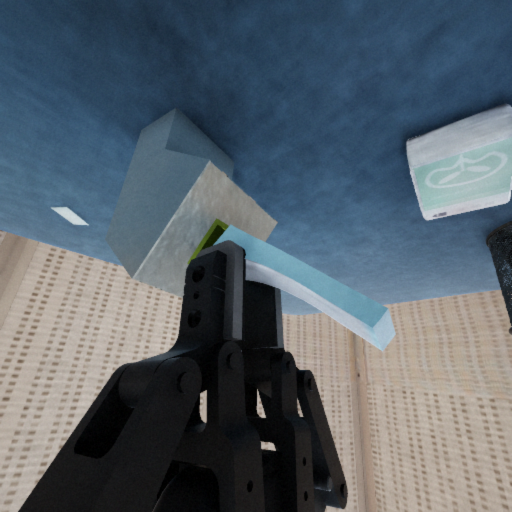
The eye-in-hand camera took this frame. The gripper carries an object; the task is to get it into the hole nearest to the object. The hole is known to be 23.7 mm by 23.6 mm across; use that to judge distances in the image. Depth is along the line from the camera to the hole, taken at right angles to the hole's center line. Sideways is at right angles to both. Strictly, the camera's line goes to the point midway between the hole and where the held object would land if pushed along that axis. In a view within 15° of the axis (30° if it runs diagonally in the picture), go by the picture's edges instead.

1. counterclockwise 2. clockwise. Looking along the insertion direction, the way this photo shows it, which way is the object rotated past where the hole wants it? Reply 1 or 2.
2
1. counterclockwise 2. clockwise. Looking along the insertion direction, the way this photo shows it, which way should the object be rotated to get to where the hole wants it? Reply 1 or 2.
1
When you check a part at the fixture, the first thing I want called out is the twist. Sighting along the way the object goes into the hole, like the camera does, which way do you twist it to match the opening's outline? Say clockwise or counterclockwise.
counterclockwise
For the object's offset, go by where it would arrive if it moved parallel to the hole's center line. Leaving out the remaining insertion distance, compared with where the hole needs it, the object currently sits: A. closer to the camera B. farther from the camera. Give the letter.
A
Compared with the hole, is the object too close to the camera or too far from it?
Too close
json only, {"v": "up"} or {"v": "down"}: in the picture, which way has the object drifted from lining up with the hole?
{"v": "up"}
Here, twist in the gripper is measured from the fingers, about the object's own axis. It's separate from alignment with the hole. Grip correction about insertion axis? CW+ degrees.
-16°
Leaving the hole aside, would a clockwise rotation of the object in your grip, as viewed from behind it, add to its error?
Yes
